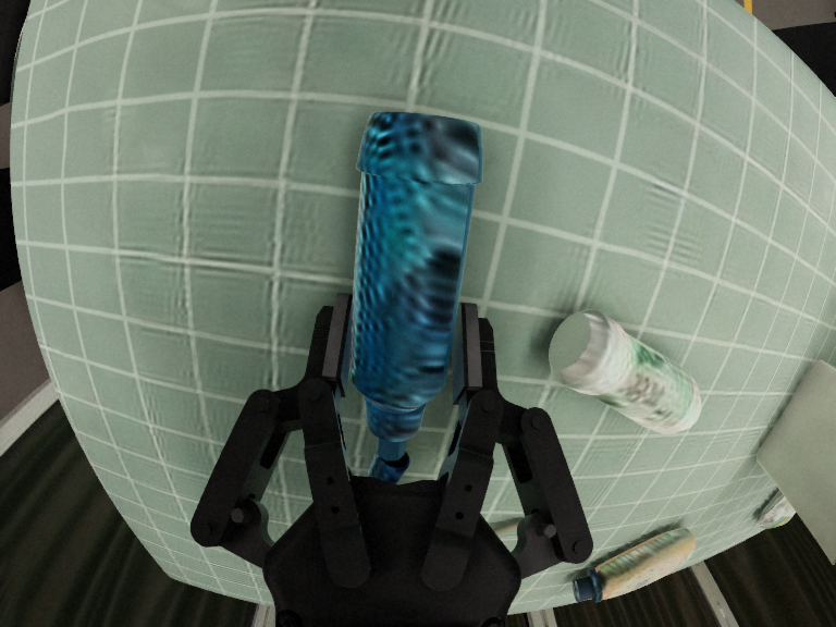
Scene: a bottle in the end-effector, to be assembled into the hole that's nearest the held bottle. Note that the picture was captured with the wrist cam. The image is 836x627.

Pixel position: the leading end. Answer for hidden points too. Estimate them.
(390, 450)
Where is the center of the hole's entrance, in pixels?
(394, 455)
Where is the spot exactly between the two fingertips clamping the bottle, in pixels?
(405, 319)
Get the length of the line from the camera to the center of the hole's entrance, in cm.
19.4 cm
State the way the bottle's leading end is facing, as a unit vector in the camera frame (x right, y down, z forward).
[-0.11, 0.88, 0.47]
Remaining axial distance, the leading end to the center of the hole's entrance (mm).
3.1 mm
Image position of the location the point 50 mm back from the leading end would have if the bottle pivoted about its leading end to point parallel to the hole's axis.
(428, 376)
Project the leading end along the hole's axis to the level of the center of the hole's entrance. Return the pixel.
(388, 454)
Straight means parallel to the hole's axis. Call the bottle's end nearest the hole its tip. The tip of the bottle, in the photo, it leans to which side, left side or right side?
right
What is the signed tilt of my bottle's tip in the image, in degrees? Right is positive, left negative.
13°
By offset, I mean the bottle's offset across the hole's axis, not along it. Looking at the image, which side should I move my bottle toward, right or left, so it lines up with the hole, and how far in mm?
Right, 2.7 mm
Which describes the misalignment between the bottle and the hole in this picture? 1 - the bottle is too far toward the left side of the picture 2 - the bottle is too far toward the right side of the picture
1
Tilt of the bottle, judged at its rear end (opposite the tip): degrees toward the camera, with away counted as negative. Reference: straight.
9°
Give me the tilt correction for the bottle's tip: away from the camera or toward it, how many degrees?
Toward the camera, 9°
